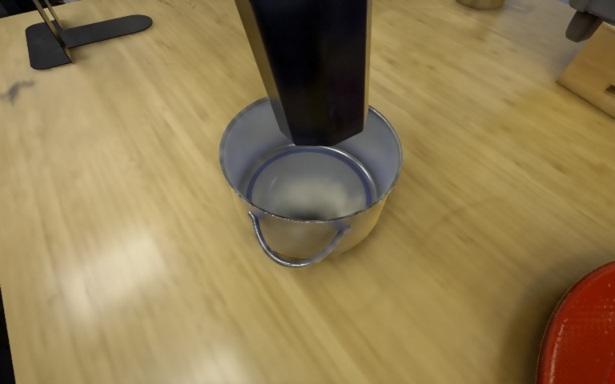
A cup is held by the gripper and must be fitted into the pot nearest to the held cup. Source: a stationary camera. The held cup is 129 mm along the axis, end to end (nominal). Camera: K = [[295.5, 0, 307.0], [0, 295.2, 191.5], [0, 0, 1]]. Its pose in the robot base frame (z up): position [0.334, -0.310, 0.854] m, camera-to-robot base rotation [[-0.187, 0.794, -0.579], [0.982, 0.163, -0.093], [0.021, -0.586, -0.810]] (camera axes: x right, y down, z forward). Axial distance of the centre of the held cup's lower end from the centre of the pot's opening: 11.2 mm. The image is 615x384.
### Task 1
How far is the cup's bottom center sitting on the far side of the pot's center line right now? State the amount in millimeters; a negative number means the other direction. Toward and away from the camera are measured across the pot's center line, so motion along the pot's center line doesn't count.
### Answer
8
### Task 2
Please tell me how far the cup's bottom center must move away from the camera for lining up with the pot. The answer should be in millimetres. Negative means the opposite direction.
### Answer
-8
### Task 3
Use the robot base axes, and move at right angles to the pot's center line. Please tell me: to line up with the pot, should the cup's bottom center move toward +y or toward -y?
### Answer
-y
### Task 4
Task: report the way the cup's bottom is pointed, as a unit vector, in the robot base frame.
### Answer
[0.14, 0.22, -0.96]
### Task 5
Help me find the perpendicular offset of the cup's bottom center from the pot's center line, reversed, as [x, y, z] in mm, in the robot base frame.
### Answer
[8.6, -6.1, 0.0]
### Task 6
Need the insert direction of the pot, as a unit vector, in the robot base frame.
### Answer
[0.00, 0.00, -1.00]
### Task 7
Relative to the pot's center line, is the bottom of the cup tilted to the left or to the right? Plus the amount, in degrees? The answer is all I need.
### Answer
12 deg right
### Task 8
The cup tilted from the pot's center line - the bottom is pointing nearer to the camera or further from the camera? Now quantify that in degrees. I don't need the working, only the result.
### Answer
10 deg nearer
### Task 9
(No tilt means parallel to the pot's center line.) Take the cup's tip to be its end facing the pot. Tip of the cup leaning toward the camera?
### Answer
Yes
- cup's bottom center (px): (323, 122)
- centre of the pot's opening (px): (311, 143)
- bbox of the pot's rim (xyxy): [221, 90, 399, 219]
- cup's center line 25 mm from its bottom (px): (318, 84)
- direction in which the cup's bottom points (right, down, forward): [0.17, 0.72, 0.68]
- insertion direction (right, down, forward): [-0.02, 0.59, 0.81]
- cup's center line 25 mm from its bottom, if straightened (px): (326, 87)
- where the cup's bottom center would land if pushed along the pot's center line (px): (322, 135)
